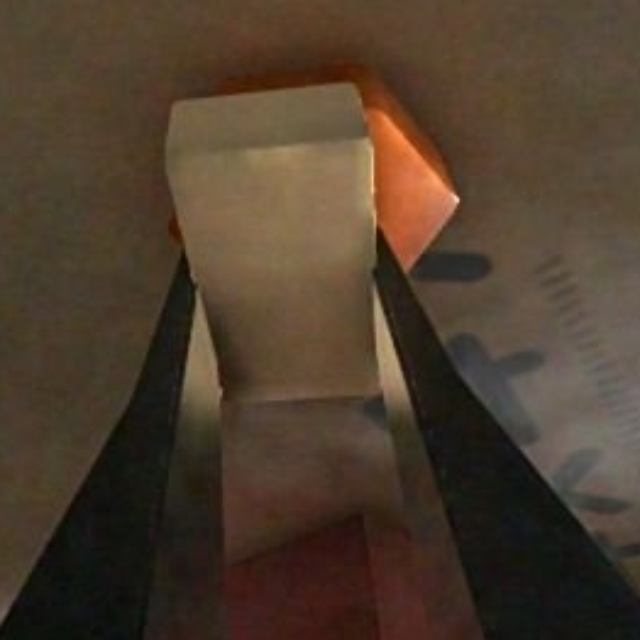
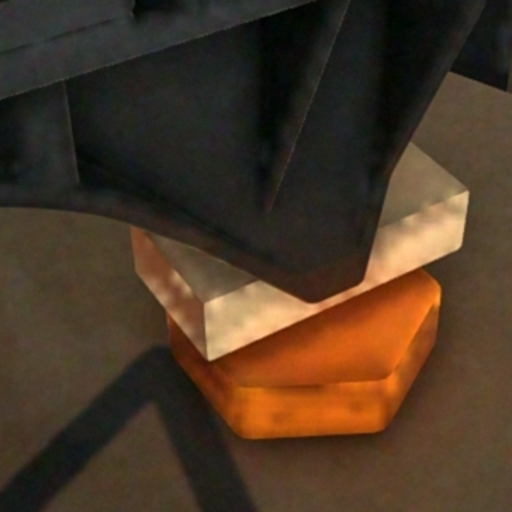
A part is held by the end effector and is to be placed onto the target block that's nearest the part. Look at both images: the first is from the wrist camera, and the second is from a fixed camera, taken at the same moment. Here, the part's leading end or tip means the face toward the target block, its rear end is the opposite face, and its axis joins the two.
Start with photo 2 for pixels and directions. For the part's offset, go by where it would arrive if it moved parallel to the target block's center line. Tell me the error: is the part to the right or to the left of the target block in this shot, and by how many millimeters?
To the left, 0.8 millimeters
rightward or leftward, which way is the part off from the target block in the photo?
leftward
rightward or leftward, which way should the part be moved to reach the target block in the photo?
rightward
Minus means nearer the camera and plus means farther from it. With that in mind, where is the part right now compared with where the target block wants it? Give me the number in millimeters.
+5.8 mm
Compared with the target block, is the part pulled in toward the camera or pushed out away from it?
Pushed out
